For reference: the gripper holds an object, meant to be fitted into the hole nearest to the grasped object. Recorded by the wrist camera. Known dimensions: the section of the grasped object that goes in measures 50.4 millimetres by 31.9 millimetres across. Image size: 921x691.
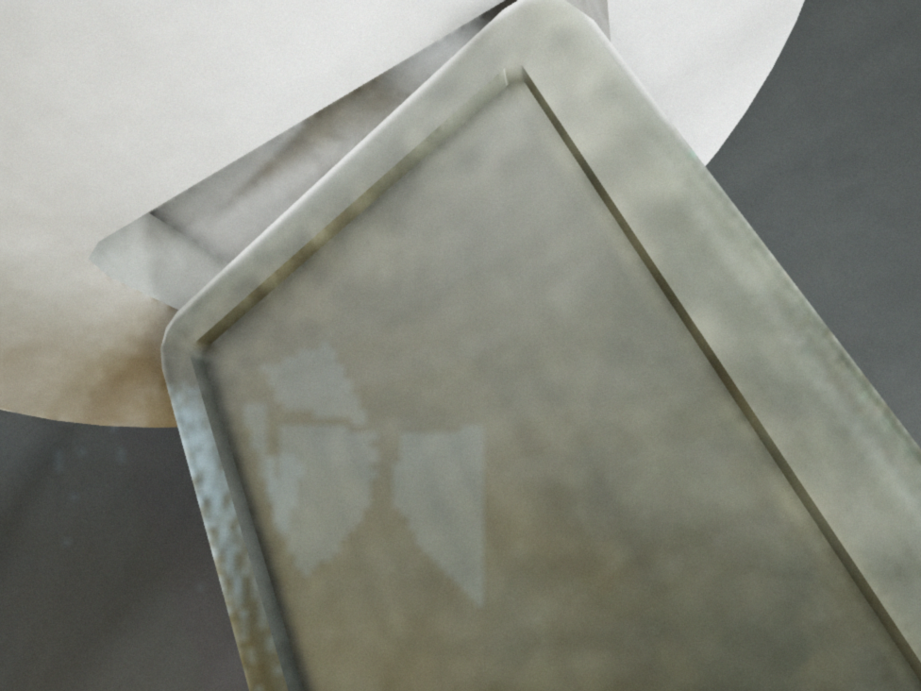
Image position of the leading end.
[414, 226]
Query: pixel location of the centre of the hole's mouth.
[397, 201]
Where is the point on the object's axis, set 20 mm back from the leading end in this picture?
[492, 382]
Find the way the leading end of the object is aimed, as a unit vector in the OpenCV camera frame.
[-0.41, -0.83, 0.38]
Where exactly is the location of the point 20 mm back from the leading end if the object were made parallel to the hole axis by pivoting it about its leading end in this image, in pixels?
[493, 384]
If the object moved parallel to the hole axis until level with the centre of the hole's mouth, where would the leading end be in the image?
[406, 211]
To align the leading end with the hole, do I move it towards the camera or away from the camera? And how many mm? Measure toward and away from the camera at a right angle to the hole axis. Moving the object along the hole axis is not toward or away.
Towards, 2 mm
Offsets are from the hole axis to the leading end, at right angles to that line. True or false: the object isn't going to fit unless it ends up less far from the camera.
True
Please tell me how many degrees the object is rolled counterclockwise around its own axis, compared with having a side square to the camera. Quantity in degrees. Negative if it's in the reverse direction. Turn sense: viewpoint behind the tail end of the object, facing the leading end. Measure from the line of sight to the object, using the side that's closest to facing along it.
22
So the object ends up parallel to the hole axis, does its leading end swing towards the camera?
Yes
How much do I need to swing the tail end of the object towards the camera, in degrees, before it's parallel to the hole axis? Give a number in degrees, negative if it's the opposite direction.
-2
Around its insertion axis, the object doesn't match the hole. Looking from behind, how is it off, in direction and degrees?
Counter-clockwise by 16°
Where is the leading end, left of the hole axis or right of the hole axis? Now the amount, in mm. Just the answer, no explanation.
0 mm
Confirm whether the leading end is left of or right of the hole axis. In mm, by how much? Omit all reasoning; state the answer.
0 mm
